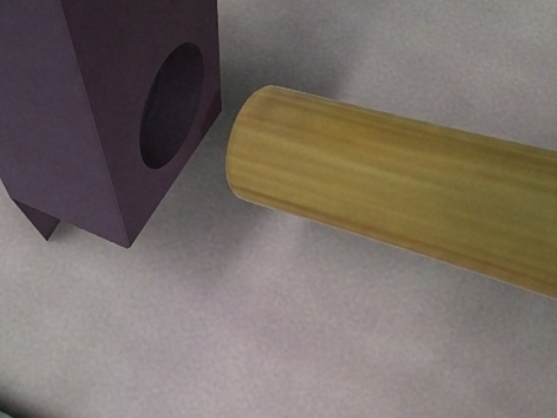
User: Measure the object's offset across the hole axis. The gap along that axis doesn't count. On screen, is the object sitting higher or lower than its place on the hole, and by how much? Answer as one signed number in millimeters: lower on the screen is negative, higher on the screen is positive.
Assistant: -1.3 mm
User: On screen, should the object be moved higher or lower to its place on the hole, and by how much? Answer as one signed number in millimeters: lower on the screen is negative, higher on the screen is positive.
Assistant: +1.3 mm
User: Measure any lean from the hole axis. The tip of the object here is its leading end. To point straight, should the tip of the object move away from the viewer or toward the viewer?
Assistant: toward
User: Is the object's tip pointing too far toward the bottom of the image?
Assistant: Yes
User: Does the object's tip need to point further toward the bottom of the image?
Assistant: No
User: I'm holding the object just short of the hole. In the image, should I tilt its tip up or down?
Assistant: Up
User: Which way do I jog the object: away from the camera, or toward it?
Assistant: toward
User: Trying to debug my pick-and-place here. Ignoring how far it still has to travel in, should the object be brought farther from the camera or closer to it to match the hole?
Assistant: Closer
